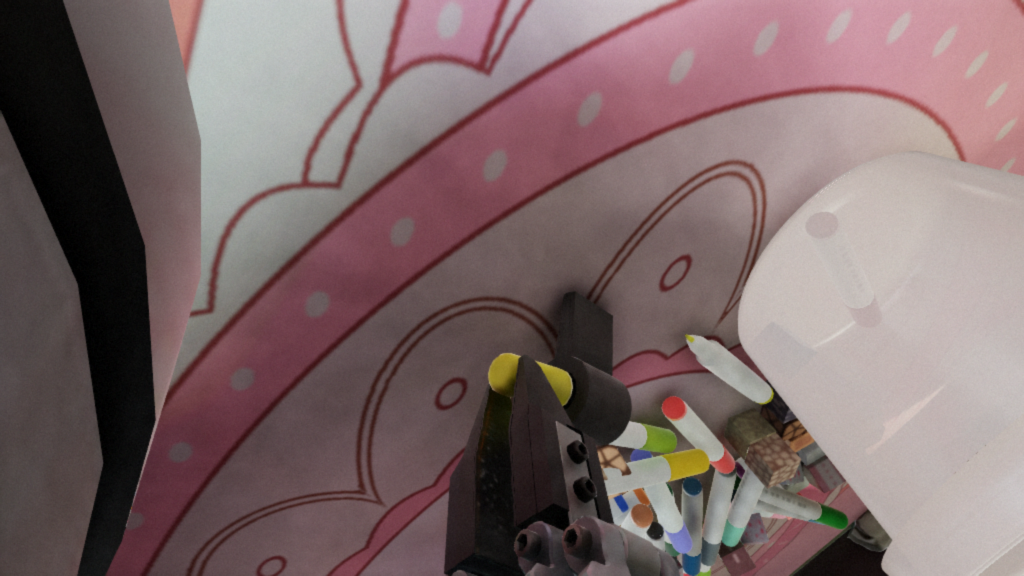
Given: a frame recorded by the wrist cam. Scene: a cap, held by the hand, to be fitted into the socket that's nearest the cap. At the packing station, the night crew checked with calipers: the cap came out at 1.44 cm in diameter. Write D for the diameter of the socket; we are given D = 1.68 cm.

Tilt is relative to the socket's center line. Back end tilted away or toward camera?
toward
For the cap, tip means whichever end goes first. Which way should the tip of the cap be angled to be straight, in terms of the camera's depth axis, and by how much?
Toward the camera, 2°
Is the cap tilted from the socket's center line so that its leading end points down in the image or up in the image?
up
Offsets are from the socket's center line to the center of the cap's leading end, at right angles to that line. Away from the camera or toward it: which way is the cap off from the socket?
toward
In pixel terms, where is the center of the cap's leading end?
[557, 388]
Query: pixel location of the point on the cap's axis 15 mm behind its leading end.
[528, 380]
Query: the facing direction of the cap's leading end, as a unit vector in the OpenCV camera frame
[0.71, 0.32, 0.63]
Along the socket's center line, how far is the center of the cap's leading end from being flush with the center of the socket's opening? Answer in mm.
5.9 mm
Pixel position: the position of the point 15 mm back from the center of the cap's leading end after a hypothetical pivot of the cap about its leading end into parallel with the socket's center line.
[529, 376]
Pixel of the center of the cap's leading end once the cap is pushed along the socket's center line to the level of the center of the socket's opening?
[567, 393]
